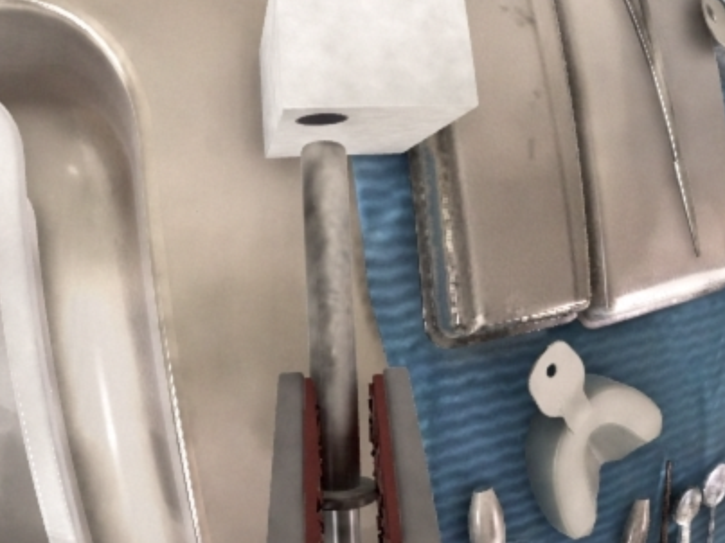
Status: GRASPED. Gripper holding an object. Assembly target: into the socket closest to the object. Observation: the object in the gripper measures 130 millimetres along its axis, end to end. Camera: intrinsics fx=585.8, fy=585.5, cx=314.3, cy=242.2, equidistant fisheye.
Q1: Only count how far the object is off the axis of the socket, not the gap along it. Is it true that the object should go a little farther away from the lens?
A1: Yes

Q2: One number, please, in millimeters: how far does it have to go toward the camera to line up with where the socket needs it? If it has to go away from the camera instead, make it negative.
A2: -8.2 mm

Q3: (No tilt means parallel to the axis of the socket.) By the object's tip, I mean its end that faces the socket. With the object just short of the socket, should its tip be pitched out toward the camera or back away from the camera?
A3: Out toward the camera

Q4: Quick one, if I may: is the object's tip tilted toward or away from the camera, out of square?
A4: Away

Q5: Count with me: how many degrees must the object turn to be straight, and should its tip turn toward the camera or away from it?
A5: 5 degrees, toward the camera.
